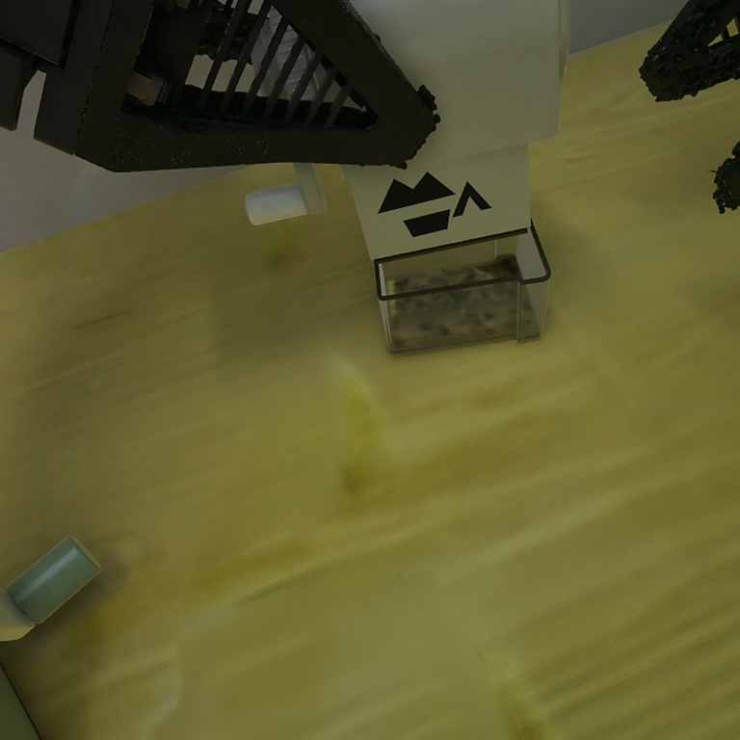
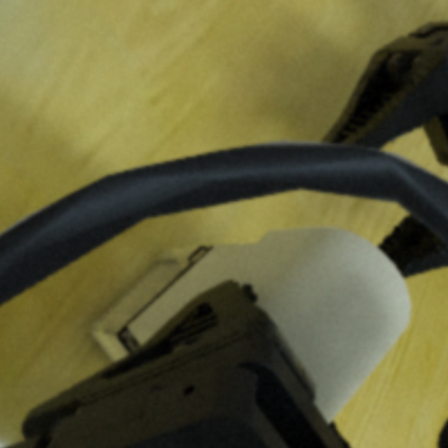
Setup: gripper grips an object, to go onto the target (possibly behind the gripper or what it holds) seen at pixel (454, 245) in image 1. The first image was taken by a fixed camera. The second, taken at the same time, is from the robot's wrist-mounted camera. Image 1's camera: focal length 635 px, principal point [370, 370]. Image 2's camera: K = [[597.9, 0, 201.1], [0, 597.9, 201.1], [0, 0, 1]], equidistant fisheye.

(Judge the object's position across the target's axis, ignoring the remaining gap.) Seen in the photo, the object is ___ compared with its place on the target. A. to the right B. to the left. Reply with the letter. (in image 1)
B
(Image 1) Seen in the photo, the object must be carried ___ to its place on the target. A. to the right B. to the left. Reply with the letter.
A
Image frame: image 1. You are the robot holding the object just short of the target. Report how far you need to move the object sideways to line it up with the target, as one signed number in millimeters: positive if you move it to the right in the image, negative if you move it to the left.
+3.5 mm
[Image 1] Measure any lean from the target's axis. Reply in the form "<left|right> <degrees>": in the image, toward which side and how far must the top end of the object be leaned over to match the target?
right 3
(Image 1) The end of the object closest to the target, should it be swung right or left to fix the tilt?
It should be swung left.
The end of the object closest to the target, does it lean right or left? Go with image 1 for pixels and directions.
It leans right.
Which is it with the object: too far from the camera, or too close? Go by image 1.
Too far from the camera, 2.9 mm.
